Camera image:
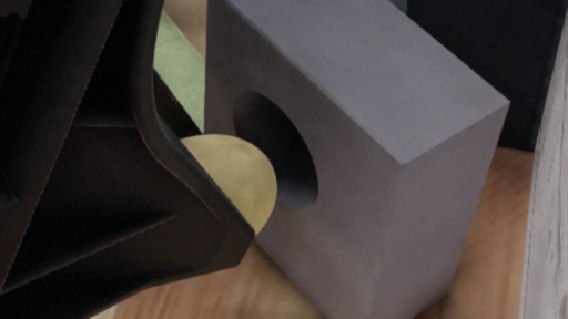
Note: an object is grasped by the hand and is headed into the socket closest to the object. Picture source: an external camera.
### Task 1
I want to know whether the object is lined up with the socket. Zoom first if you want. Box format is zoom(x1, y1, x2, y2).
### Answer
zoom(150, 30, 390, 270)
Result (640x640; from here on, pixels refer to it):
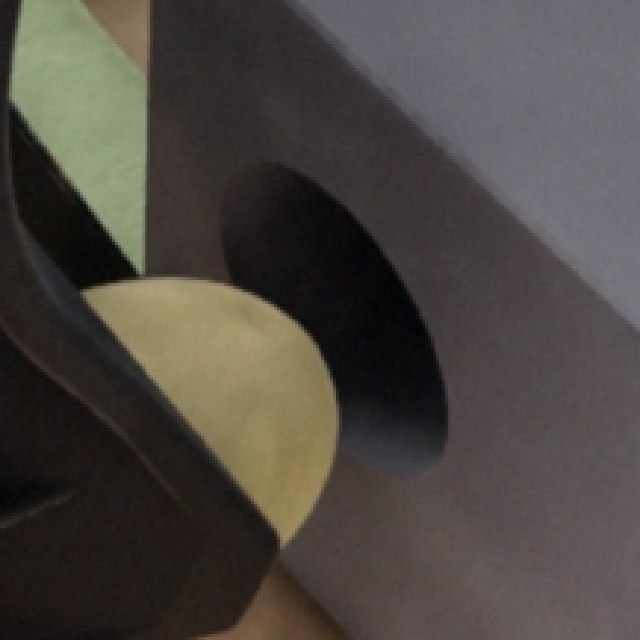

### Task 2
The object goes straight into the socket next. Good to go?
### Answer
No. Tilt the object's rear end 2.7° further from the camera, pivoting on its leading end. Shift the object 2.4 mm toward the top of the picture and 3.2 mm nearer to the camera. Then slide it straight in.

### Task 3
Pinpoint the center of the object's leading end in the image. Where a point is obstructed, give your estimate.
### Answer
(309,360)

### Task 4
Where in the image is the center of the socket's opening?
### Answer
(330,321)

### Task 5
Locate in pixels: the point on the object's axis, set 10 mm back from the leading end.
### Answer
(228,402)

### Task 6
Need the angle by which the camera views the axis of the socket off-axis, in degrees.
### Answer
63.3°

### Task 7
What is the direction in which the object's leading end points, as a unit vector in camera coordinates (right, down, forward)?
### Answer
[0.77, -0.40, 0.49]

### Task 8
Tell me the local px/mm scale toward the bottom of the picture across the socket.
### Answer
10.3

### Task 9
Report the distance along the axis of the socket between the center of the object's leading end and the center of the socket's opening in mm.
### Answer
2.5 mm

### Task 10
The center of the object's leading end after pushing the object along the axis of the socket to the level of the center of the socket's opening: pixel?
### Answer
(329,349)
